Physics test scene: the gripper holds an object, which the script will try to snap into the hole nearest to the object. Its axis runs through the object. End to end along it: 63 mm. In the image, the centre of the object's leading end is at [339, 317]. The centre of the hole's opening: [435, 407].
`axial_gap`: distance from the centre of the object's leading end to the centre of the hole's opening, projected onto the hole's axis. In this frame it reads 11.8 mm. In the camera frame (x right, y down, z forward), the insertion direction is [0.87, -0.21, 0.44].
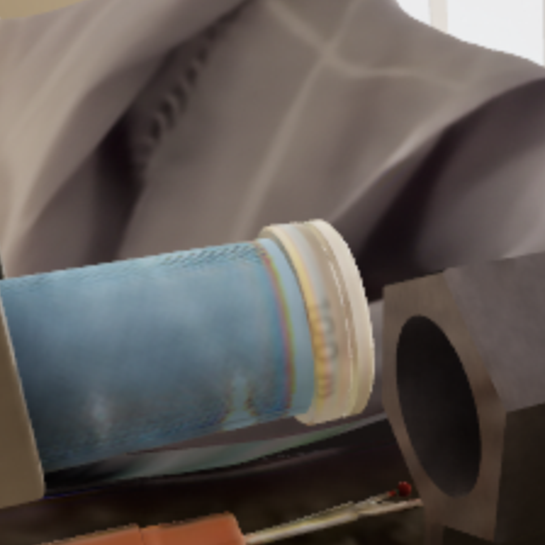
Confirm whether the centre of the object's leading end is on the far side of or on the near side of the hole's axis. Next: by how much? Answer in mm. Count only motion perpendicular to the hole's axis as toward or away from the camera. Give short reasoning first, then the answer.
Leading end at [339, 317], hole at [435, 407]
Gap along the axis ≈ 11.8 mm
Pushed straight in, it lands at [440, 297]
Its miss has a component of 29.1 px to the near side
Scale that way ≈ 3.61 px/mm
Offset = 29.1 / 3.61 = 8.1 mm
Answer: 8.1 mm to the near side
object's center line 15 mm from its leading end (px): [193, 345]
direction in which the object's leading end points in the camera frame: [0.88, -0.21, 0.43]
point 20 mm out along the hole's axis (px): [270, 448]
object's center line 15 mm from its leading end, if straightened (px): [193, 345]
